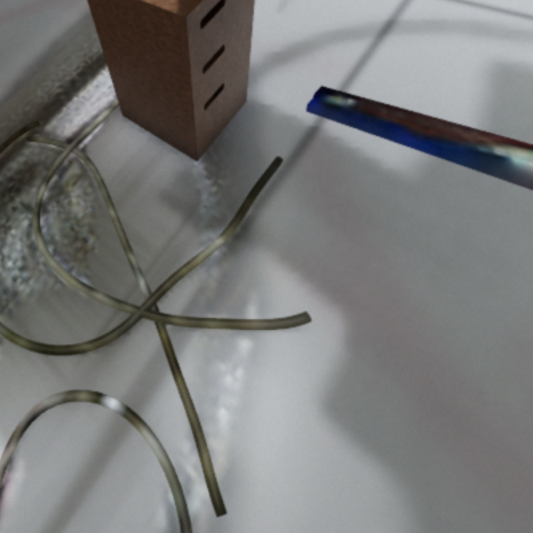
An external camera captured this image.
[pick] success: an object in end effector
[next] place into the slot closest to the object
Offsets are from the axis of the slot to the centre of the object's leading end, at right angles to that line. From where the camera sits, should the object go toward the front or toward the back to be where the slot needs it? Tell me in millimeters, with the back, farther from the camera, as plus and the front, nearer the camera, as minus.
+2 mm

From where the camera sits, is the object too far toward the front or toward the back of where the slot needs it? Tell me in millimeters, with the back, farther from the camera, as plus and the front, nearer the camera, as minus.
-2 mm

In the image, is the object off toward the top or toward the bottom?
Top

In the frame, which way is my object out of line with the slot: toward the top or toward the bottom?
top

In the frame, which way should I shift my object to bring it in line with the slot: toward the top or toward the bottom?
bottom

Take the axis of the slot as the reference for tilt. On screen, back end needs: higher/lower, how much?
Lower, 6.3°

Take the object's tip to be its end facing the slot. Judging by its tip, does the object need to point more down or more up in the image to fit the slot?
up

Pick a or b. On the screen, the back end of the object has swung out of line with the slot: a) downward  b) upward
b

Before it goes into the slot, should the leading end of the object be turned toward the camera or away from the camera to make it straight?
toward

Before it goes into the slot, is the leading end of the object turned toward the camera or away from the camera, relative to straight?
away

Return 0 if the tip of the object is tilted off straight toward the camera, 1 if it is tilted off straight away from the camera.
1
